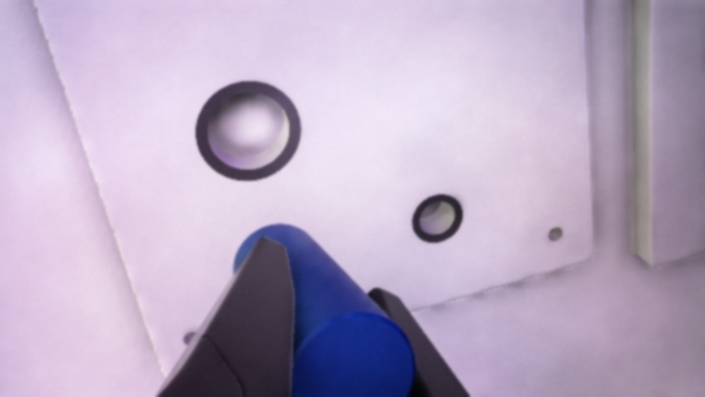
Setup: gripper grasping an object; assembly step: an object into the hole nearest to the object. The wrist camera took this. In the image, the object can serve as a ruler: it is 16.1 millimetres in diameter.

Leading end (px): x=277, y=267
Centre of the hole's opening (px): x=249, y=132
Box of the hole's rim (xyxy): [207, 92, 289, 170]
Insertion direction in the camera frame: [-0.24, -0.40, 0.88]
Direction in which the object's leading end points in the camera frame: [-0.28, -0.19, 0.94]
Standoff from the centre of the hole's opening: 33 mm
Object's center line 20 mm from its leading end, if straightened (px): x=297, y=327
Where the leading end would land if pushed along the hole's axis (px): x=254, y=194
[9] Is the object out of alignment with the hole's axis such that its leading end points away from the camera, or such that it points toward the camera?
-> Away
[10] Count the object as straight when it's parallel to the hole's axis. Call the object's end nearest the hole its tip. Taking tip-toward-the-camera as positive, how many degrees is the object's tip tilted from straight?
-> -11 degrees
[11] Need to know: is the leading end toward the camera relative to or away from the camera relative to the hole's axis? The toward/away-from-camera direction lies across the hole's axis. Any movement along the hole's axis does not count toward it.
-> Away
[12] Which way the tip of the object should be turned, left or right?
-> It should be turned to the right.
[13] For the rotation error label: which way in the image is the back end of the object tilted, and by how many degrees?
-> Right, 6°
